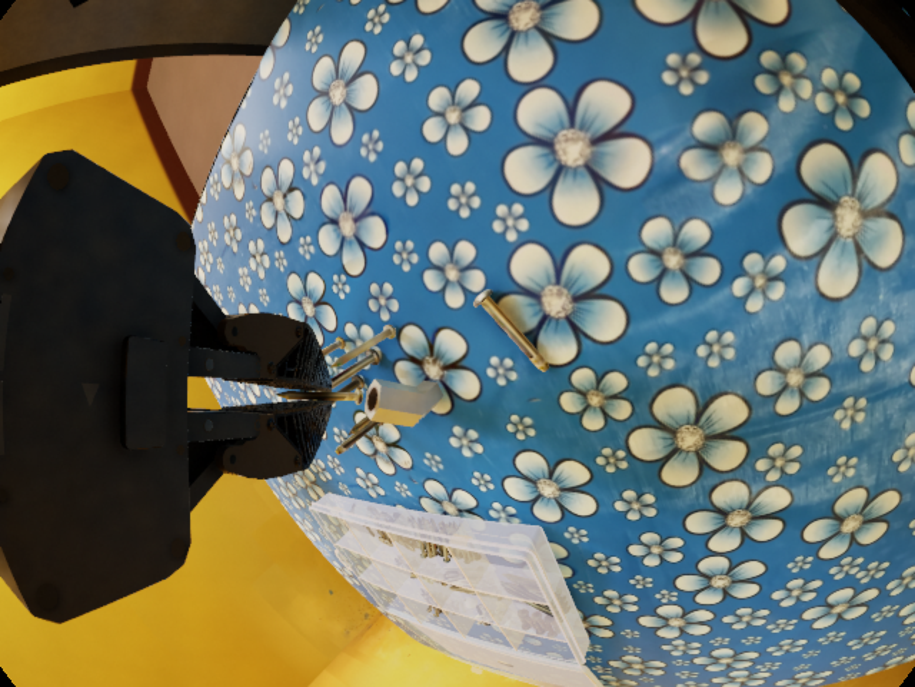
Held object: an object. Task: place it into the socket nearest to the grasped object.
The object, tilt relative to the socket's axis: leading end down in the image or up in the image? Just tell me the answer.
Up
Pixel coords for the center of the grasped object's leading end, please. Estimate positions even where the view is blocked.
(361, 396)
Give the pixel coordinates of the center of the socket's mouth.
(372, 399)
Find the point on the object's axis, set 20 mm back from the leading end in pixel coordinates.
(327, 396)
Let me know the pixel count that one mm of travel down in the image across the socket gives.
1.8
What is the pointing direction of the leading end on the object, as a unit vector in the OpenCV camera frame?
[0.83, 0.07, 0.55]
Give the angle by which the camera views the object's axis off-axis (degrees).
70
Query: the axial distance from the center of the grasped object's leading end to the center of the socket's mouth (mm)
5.3
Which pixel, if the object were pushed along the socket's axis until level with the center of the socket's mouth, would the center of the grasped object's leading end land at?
(370, 398)
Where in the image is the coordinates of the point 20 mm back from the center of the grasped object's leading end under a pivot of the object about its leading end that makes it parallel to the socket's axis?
(328, 390)
